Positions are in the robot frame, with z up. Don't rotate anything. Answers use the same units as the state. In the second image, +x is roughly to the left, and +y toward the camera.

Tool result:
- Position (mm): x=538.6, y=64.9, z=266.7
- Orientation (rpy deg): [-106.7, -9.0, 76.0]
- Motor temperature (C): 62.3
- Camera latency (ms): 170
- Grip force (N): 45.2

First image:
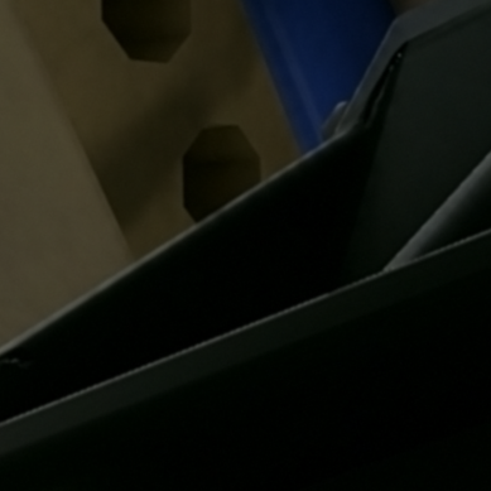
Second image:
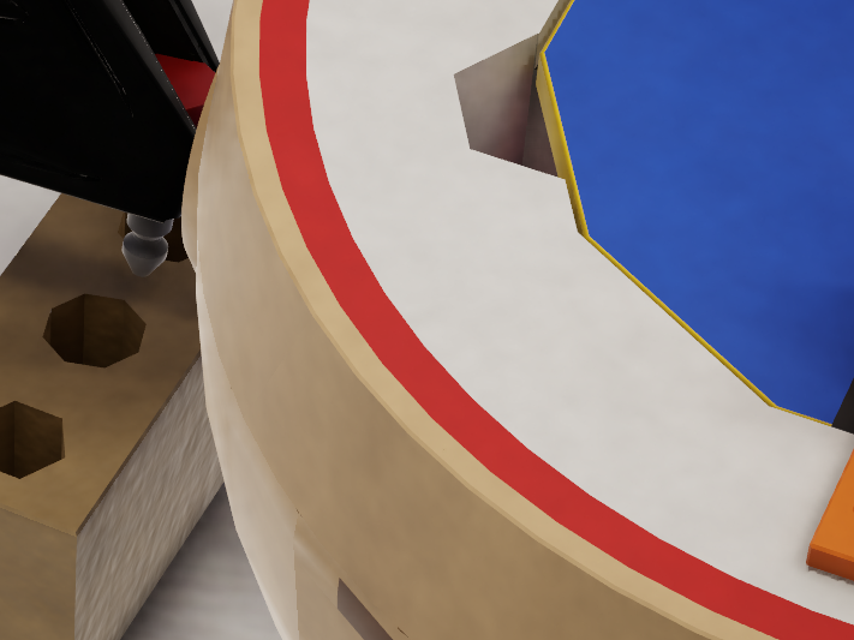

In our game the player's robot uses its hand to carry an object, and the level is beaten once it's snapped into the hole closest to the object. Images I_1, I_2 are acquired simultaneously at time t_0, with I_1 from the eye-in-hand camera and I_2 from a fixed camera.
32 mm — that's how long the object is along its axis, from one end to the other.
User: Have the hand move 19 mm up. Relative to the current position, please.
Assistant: x=0.0, y=0.0, z=19.0
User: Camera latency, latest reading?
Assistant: 170 ms
